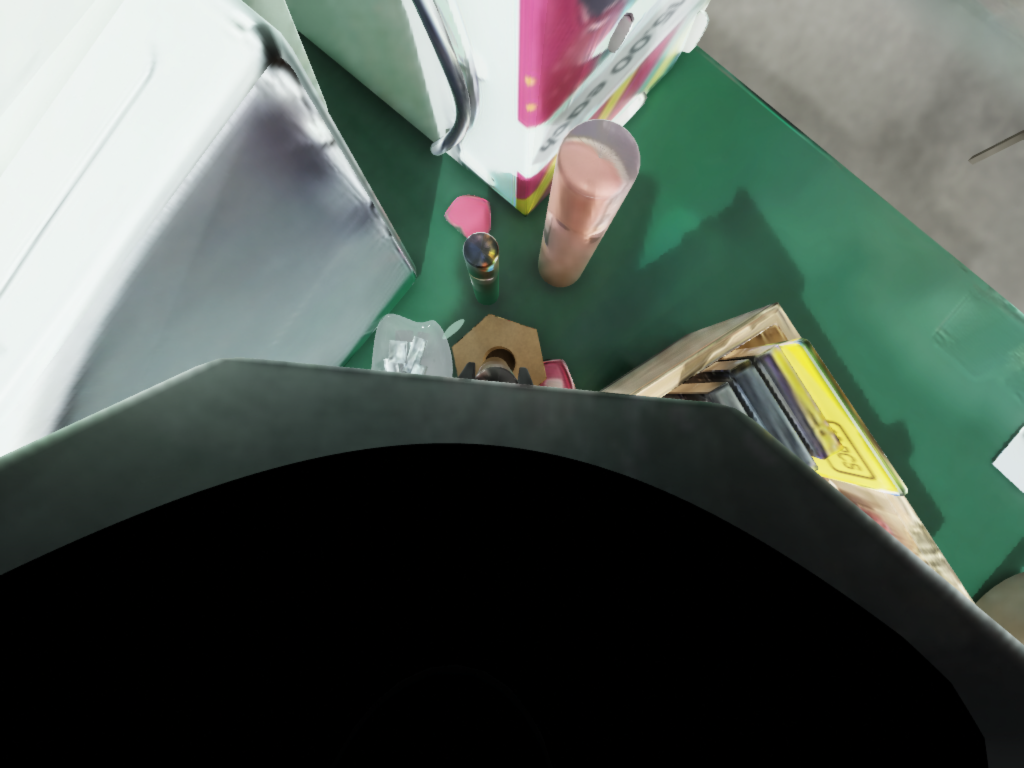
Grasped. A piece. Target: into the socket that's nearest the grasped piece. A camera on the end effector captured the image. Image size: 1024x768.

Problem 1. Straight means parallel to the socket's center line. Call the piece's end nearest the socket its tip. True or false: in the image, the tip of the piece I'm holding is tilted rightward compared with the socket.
False
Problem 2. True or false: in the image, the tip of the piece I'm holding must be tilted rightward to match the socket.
True
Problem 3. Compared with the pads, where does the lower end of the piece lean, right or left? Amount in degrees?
1° left
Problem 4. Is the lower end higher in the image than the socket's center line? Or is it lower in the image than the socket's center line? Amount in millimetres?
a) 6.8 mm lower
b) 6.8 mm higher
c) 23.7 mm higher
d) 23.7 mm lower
a
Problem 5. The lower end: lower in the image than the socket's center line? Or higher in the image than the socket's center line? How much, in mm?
6.8 mm lower
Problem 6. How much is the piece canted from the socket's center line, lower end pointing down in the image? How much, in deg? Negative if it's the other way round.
-7
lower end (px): (494, 371)
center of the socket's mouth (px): (498, 362)
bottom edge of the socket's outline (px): (498, 379)
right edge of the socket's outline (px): (515, 362)
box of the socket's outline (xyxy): [482, 346, 515, 379]
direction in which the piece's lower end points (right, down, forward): [-0.05, -0.12, 0.99]
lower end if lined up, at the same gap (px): (497, 361)
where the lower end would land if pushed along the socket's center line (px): (496, 372)
